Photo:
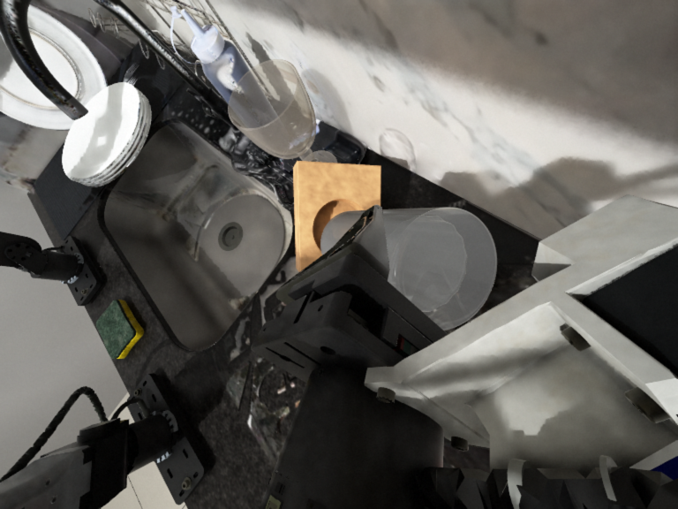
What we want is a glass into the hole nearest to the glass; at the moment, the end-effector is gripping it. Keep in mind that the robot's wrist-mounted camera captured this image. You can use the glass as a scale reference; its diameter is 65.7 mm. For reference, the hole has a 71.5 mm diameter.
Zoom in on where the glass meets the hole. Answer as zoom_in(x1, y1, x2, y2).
zoom_in(260, 160, 480, 380)
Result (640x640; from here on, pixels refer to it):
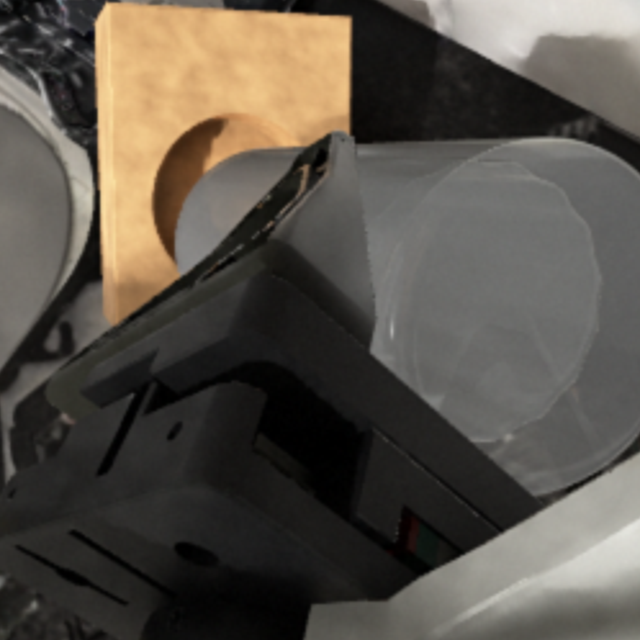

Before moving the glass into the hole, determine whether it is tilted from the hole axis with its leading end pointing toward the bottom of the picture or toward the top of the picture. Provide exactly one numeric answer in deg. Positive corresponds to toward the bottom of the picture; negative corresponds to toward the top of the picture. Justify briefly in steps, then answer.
Leading end at (266, 243)
50 mm back along its center line: (323, 259)
If it were straight, that would be at (324, 256)
The difference has a component of 3.7 px toward the bottom of the picture
At about 3.51 px/mm, that's 3.7 / 3.51 = 1.1 mm
Its tail end leans asin(1.1 / 50) = 1° that way, so its leading end points toward the top of the picture
Answer: -1

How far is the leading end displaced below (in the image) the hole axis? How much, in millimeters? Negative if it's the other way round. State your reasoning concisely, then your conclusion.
Leading end at (266, 243), hole at (239, 203)
Gap along the axis ≈ 43.6 mm
Pushed straight in, it lands at (230, 235)
Its miss has a component of 32.8 px toward the bottom of the picture
Scale that way ≈ 2.47 px/mm
Offset = 32.8 / 2.47 = 13.3 mm
Answer: +13.3

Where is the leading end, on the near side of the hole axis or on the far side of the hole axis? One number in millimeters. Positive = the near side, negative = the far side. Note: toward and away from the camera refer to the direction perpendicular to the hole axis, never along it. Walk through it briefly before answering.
Leading end at (266, 243), hole at (239, 203)
Gap along the axis ≈ 43.6 mm
Pushed straight in, it lands at (230, 235)
Its miss has a component of 4.1 px to the near side
Scale that way ≈ 2.35 px/mm
Offset = 4.1 / 2.35 = 1.7 mm
Answer: +1.7

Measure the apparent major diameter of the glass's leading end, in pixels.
188 px

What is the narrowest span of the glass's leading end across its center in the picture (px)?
175 px

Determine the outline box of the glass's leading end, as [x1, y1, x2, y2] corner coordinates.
[174, 148, 351, 334]

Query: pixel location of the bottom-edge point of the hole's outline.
(226, 289)

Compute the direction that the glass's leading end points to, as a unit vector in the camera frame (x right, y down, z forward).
[-0.28, -0.14, 0.95]

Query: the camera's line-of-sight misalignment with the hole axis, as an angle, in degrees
17°

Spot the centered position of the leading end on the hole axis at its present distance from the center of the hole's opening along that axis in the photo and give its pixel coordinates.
(276, 205)
